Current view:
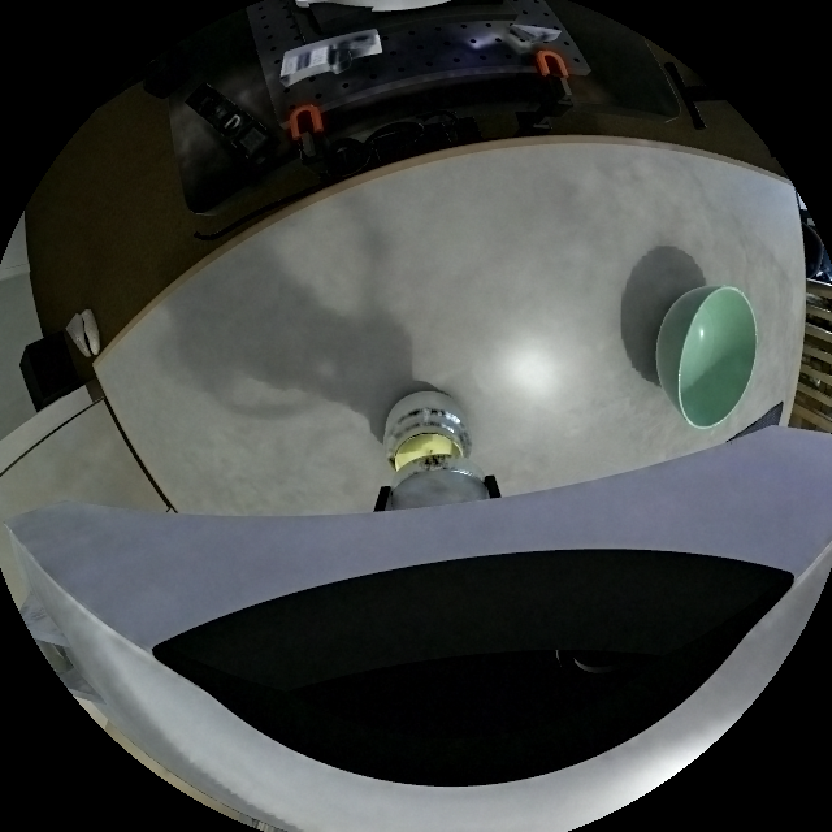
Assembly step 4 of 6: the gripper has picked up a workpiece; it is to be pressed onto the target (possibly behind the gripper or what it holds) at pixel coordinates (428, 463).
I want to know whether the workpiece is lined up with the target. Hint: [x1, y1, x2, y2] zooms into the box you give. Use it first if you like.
[320, 370, 550, 600]
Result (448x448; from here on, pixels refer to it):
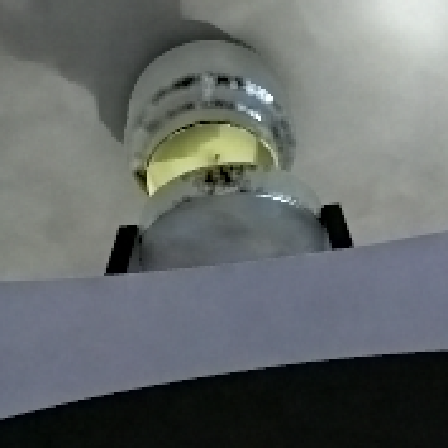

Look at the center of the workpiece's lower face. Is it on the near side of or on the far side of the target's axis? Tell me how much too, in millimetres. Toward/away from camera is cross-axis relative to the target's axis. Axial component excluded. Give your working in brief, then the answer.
Leading end at (232, 227), target at (212, 180)
Gap along the axis ≈ 47.7 mm
Pushed straight on, it lands at (226, 153)
Its miss has a component of 26.7 px to the near side
Scale that way ≈ 1.98 px/mm
Offset = 26.7 / 1.98 = 13.5 mm
Final answer: near side, 13.5 mm

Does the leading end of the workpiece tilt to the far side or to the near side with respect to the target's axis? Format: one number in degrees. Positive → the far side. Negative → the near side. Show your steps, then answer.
Leading end at (232, 227)
10 mm back along its center line: (233, 250)
If it were straight, that would be at (233, 246)
The difference has a component of 4.4 px to the far side
At about 2.22 px/mm, that's 4.4 / 2.22 = 2.0 mm
Its rear end leans asin(2.0 / 10) = 12° that way, so its leading end points to the near side
Final answer: -12

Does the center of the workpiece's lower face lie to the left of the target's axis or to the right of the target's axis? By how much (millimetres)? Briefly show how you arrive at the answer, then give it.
Leading end at (232, 227), target at (212, 180)
Gap along the axis ≈ 47.7 mm
Pushed straight on, it lands at (226, 153)
Its miss has a component of 15.4 px right
Scale that way ≈ 2.39 px/mm
Offset = 15.4 / 2.39 = 6.4 mm
Final answer: right, 6.4 mm

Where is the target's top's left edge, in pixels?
(144, 184)

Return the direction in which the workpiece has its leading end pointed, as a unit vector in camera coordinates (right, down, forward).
[0.01, -0.61, 0.79]
